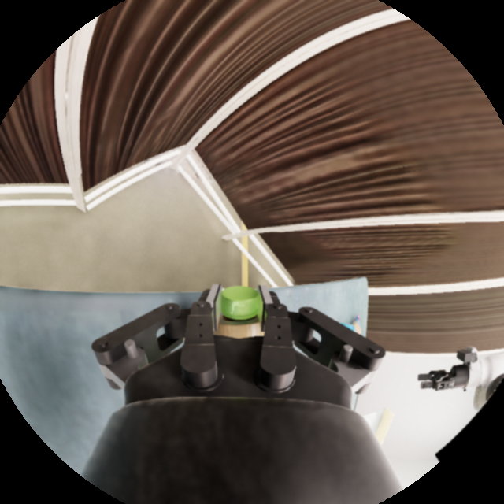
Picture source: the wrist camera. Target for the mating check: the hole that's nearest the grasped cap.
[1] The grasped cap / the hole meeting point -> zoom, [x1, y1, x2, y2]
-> [180, 260, 280, 360]
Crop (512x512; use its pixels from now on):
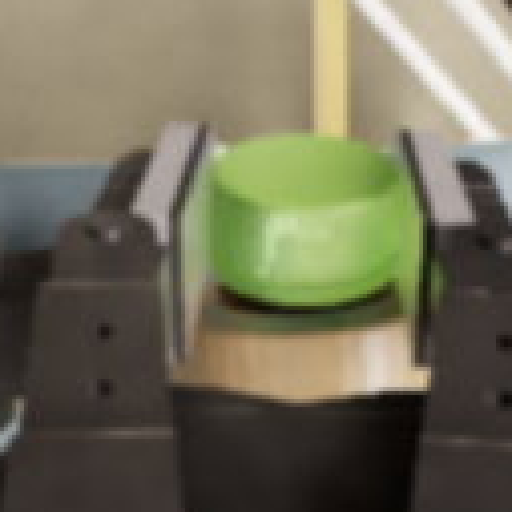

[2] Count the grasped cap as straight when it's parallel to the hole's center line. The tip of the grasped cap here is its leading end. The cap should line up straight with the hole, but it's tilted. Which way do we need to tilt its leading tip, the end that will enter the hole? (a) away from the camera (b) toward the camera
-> b

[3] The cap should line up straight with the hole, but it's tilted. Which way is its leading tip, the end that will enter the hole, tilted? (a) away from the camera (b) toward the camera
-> a

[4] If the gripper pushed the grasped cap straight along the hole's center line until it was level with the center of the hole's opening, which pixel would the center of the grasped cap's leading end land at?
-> [306, 295]

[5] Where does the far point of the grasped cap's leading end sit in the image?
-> [302, 216]

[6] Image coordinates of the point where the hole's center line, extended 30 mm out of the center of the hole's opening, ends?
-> [293, 107]

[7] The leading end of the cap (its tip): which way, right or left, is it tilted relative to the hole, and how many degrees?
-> Left, 4.3°

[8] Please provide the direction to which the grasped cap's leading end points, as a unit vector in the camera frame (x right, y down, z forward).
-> [-0.04, 0.98, 0.19]

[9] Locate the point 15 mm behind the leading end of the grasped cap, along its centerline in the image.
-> [305, 171]

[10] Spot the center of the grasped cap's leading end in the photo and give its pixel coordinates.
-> [303, 257]

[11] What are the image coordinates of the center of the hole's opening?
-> [305, 288]

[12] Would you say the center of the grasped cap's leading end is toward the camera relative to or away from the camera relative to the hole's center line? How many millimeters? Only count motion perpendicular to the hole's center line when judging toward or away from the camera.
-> Hard to tell from this view: probably between 12.0 mm toward and 1.0 mm toward. A closer look or another angle would help.

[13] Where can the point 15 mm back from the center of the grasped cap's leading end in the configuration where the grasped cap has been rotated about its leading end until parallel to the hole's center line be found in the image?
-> [297, 164]

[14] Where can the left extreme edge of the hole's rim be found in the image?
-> [210, 293]
